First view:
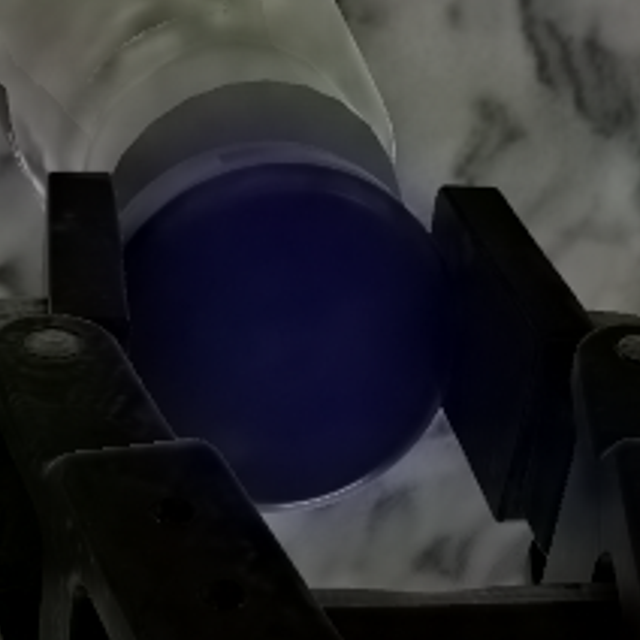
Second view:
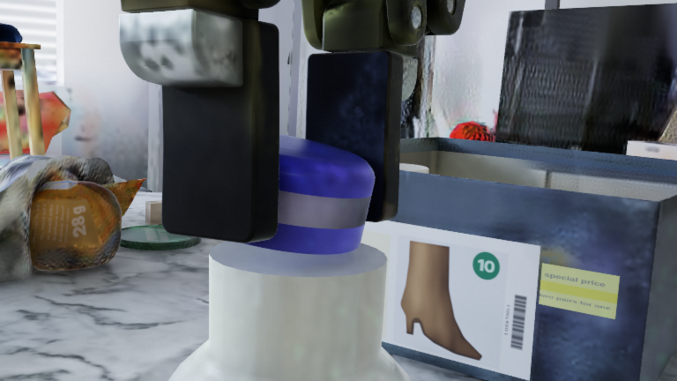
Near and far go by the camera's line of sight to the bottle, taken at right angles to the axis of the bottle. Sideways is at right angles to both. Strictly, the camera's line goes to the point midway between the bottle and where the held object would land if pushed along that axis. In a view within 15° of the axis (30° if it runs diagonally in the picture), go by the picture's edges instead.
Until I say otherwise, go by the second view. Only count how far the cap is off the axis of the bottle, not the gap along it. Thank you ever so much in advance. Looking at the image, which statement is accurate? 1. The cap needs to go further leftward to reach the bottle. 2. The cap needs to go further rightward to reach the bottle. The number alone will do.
2
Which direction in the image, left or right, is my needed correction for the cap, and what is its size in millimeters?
Right, 6.6 mm
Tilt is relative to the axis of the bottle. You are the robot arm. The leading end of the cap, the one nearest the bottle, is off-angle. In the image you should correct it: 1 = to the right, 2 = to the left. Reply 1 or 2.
1
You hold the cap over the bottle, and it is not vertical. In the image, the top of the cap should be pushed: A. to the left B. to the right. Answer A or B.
A
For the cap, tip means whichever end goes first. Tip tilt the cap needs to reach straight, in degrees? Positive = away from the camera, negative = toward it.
-1.8°
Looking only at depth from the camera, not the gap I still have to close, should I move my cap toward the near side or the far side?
Toward the near side.
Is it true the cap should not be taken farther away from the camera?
Yes
